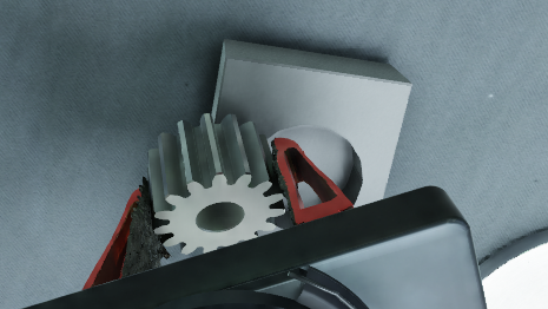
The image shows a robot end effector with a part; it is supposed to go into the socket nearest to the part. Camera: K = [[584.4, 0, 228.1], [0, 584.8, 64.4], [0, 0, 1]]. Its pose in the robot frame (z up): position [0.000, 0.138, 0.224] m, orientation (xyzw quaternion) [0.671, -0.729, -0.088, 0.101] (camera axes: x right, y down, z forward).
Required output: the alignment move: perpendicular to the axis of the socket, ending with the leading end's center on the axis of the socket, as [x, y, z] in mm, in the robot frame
[-17.7, -34.3, 0.0]
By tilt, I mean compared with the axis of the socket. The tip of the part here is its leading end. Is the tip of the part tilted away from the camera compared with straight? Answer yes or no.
no
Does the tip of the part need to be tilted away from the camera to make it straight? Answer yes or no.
yes
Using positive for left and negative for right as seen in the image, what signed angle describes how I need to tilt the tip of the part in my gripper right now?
-4°
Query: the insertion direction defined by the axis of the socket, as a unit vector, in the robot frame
[0.00, 0.00, -1.00]
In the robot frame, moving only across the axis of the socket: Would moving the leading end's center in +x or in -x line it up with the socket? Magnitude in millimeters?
17.7 mm -x
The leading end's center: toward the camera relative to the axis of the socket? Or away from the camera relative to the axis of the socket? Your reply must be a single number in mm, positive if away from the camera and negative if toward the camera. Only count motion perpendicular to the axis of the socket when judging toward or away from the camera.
-20.9
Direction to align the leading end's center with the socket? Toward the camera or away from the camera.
away
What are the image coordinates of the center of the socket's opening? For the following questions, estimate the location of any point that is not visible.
(304, 179)
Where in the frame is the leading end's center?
(208, 156)
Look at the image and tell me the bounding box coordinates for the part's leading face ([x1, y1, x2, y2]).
[146, 112, 267, 195]
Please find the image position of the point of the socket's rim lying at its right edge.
(362, 169)
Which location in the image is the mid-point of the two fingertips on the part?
(210, 166)
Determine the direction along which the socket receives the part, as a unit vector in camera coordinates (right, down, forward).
[-0.03, -0.26, 0.96]
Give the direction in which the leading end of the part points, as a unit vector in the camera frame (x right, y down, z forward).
[-0.18, -0.63, 0.75]
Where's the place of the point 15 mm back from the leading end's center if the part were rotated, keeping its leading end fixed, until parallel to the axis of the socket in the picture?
(207, 176)
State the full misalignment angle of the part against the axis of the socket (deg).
26
